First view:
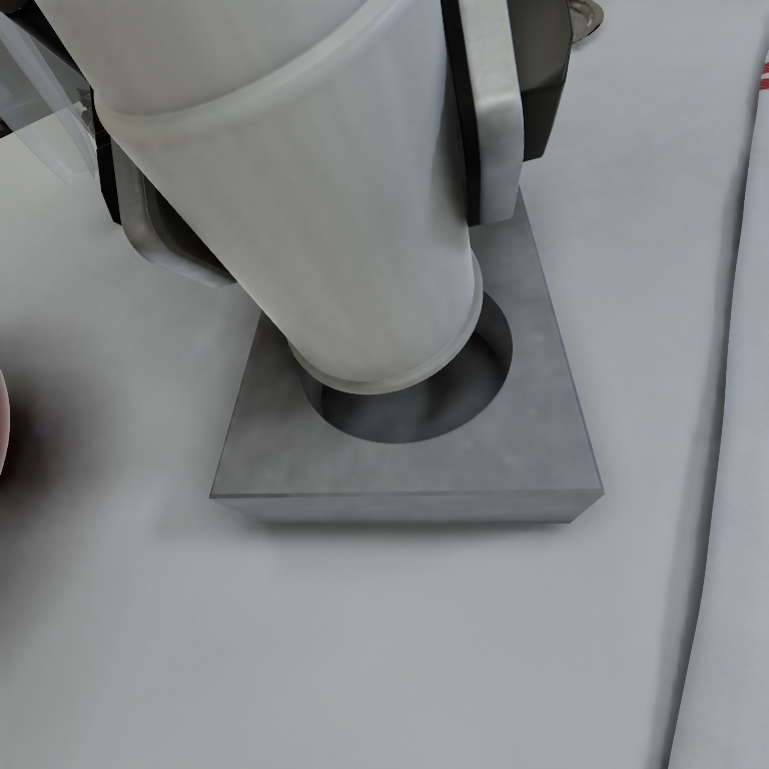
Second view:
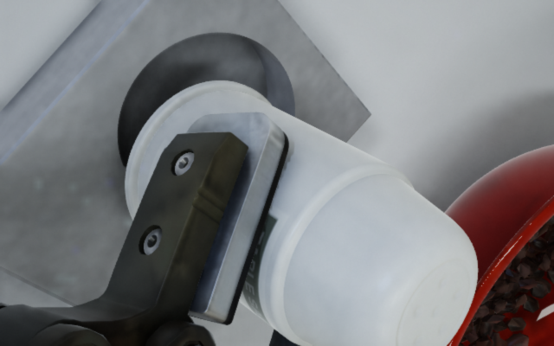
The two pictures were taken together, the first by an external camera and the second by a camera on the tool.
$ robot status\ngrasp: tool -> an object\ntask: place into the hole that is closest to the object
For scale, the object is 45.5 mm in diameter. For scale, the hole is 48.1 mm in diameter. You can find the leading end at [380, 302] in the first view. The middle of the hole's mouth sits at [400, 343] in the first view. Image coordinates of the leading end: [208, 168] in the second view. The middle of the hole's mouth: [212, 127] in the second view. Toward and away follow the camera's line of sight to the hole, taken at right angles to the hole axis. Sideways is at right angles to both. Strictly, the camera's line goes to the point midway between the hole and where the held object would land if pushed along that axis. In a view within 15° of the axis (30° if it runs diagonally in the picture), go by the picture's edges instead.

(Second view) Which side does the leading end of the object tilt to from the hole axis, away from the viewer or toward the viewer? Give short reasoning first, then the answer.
If it were straight, the object would be seen about 33° from end-on
It's seen about 39° from end-on
Its back end leans 39 - 33 = 6° away from the viewer, so its leading end points toward the viewer
Final answer: toward
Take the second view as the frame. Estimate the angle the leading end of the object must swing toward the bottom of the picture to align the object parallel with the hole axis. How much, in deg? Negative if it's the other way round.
-9
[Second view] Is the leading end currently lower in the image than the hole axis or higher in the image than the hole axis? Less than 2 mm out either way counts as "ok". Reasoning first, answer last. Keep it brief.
Leading end at [208, 168], hole at [212, 127]
Gap along the axis ≈ 5.2 mm
Pushed straight in, it lands at [200, 160]
Its miss has a component of 31.8 px toward the bottom of the picture
Scale that way ≈ 3.91 px/mm
Offset = 31.8 / 3.91 = 8.1 mm
Final answer: lower
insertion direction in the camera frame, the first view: [0.17, 0.52, 0.83]
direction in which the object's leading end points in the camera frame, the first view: [0.27, 0.38, 0.89]
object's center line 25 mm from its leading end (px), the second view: [268, 206]
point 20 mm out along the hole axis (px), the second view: [245, 158]
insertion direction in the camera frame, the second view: [-0.46, -0.41, 0.78]
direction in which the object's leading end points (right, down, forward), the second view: [-0.61, -0.34, 0.71]
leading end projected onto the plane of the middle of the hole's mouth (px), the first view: [384, 317]
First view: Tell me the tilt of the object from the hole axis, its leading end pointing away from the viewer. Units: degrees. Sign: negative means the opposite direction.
7
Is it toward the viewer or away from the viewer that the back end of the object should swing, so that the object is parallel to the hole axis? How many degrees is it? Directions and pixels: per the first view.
7 deg away
